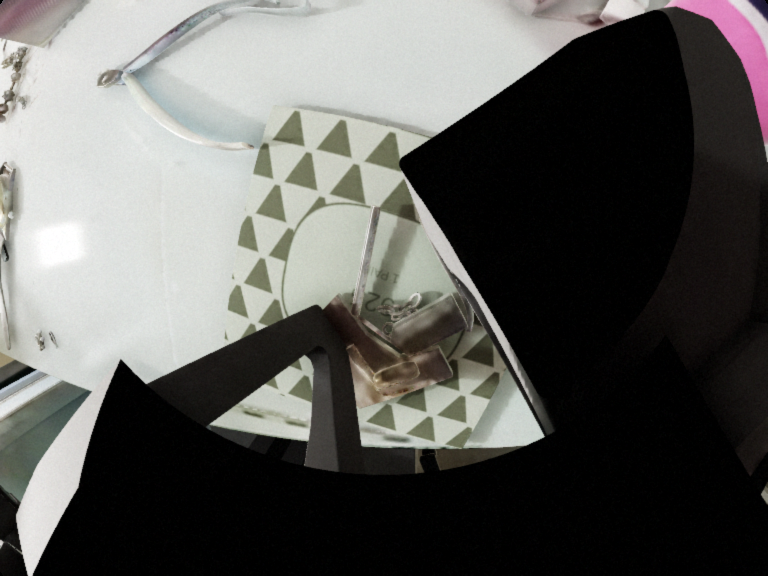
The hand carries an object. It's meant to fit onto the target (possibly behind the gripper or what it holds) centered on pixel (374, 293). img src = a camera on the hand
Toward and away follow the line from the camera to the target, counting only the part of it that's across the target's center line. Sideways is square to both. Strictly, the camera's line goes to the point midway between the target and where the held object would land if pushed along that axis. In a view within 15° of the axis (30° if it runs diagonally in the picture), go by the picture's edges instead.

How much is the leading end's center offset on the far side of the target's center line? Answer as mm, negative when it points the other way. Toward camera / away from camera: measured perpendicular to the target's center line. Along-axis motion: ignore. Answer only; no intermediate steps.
6.1
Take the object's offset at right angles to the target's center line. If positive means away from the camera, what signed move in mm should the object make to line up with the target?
-6.1 mm
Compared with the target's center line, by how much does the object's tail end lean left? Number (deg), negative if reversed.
0
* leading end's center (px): [390, 321]
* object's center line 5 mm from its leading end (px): [388, 328]
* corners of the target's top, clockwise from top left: [271, 99], [578, 190], [462, 453], [220, 370]
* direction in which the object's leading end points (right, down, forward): [0.12, -0.26, 0.96]
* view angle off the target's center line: 18°
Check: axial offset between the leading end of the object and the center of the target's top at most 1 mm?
yes
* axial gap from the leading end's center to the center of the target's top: 0.8 mm
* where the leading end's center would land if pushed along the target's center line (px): [390, 320]
